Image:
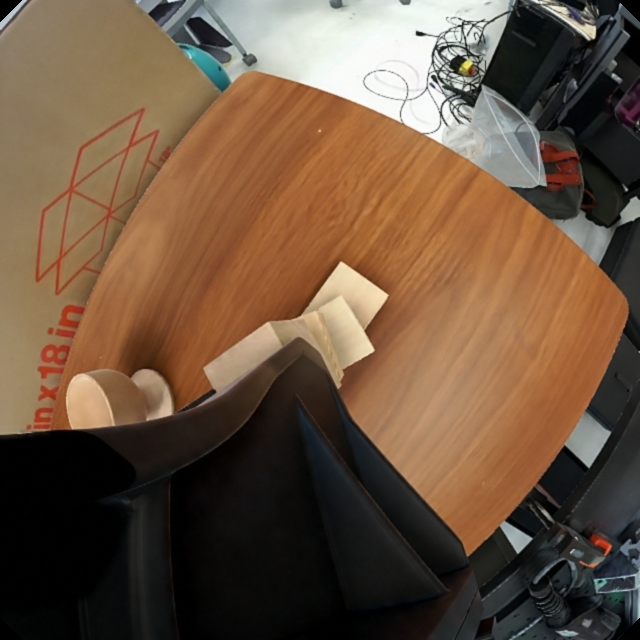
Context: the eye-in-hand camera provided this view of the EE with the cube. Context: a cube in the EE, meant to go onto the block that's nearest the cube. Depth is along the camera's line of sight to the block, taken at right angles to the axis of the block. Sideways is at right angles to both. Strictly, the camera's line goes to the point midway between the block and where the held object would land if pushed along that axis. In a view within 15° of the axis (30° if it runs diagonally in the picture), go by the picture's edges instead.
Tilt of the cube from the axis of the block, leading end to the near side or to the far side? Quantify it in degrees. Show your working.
If it were straight, the cube would be seen about 17° from end-on
It's seen about 26° from end-on
Its rear end leans 26 - 17 = 9° to the far side, so its leading end points to the near side
Answer: near side, 9°
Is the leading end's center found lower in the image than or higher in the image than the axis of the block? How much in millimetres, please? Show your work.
Leading end at (291, 370), block at (294, 357)
Gap along the axis ≈ 2.7 mm
Pushed straight on, it lands at (293, 369)
Its miss has a component of 10.3 px toward the bottom of the picture
Scale that way ≈ 2.54 px/mm
Offset = 10.3 / 2.54 = 4.1 mm
Answer: lower, 4.1 mm
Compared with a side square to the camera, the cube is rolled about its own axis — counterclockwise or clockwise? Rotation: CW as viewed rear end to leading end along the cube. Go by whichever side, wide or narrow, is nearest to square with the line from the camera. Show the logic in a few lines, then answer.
Across its leading end, its midline runs from (273, 338) to (310, 402)
Square to the camera, that would run from (274, 337) to (308, 403)
So it's rolled about 3° counterclockwise
Answer: counterclockwise
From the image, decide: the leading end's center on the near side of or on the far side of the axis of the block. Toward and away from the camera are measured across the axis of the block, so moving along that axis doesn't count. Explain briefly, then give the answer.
Leading end at (291, 370), block at (294, 357)
Gap along the axis ≈ 2.7 mm
Pushed straight on, it lands at (293, 369)
Its miss has a component of 6.6 px to the far side
Scale that way ≈ 2.44 px/mm
Offset = 6.6 / 2.44 = 2.7 mm
Answer: far side
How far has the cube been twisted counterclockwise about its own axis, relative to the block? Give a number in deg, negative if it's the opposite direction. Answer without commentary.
11
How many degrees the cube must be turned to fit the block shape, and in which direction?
11° clockwise
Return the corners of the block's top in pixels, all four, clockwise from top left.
(251, 334), (316, 309), (341, 381), (274, 402)
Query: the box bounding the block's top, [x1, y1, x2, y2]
[251, 309, 341, 402]
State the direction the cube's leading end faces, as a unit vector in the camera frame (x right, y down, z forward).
[0.30, -0.04, 0.95]
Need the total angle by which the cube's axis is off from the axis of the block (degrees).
9°
